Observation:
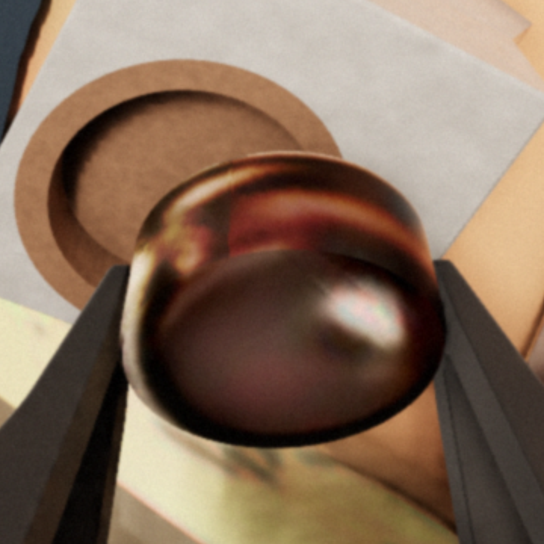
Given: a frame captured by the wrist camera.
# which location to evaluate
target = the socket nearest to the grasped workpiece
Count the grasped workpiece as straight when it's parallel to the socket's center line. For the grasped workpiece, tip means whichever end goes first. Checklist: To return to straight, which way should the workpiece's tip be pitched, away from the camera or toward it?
The tip should be pitched 10° away from the camera.
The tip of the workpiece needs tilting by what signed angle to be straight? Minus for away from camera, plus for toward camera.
-10°
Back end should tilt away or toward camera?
toward
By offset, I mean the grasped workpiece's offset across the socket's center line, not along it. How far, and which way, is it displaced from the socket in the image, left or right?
19.1 mm right
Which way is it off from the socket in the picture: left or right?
Right
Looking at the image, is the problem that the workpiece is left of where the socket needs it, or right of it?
It's right of it.
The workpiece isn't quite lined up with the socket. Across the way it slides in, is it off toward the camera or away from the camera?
toward
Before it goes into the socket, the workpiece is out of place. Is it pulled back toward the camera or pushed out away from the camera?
Pulled back
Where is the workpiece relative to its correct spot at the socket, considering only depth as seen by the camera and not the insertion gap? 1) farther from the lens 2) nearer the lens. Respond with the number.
2
